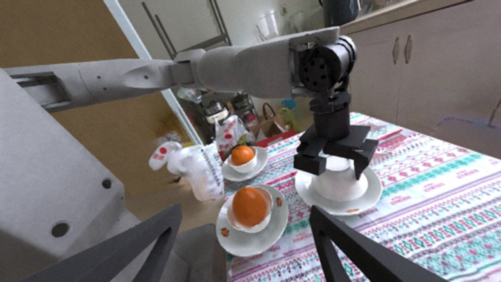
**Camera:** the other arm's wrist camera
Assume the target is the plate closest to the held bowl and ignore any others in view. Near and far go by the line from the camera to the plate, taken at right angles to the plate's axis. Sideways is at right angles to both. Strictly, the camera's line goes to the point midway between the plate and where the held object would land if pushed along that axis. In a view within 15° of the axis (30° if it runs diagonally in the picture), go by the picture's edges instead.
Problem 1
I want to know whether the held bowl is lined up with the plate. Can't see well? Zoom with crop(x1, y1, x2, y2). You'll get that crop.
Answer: crop(230, 72, 440, 282)
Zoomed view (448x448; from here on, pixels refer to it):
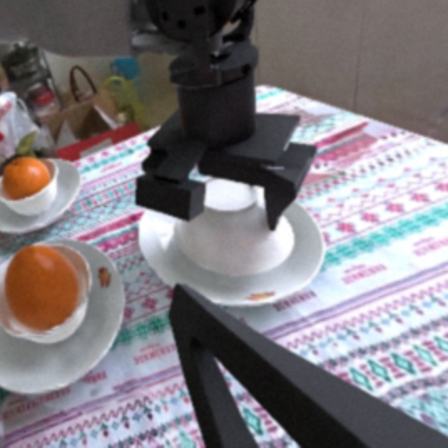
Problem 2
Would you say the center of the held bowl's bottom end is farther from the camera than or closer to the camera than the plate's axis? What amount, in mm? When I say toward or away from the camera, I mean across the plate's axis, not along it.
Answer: Can't tell exactly from this view: somewhere between 14.0 mm closer and 3.0 mm closer. I'd look again from closer, or from another side.
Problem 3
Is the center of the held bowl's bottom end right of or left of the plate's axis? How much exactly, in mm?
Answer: 9.2 mm right
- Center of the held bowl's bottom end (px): x=229, y=231
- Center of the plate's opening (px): x=219, y=229
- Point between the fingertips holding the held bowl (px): x=225, y=214
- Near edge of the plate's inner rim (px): x=226, y=302
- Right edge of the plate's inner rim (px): x=319, y=230
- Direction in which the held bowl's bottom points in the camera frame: [0.33, 0.82, 0.47]
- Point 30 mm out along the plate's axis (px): x=216, y=209
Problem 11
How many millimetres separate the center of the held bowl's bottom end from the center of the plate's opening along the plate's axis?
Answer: Unclear from this far: about 0 to 30 mm. A closer look would settle it.
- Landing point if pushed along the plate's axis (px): x=229, y=233
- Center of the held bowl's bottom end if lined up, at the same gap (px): x=219, y=227
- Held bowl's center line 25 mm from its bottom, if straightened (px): x=227, y=214
